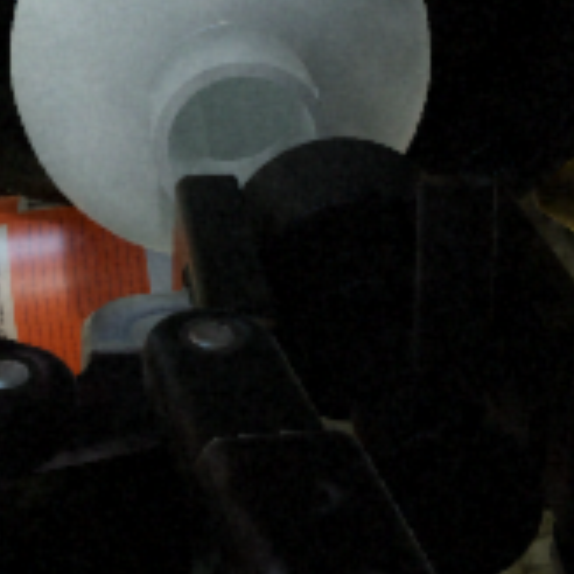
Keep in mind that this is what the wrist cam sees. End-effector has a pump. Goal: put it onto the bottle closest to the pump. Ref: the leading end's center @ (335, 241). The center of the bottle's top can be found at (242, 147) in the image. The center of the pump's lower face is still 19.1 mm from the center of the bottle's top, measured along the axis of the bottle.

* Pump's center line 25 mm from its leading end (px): (378, 342)
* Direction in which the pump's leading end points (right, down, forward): [-0.02, -0.30, 0.95]
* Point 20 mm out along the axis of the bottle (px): (259, 208)
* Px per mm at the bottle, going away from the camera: 6.9
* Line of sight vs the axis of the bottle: 22.5°
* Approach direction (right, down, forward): [-0.01, -0.32, 0.95]
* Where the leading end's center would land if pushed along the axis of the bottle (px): (311, 179)

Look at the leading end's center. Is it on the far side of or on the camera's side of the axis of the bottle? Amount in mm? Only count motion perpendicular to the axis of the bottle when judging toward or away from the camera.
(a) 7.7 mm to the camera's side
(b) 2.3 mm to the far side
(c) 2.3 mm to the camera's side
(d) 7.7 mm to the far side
d

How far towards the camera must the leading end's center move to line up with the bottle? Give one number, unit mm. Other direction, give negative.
7.7

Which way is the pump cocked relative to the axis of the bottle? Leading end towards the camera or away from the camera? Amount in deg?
0.6° away

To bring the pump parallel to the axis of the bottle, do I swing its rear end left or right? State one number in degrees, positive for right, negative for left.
-0.8

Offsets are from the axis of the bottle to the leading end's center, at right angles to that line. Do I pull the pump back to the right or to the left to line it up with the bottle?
left
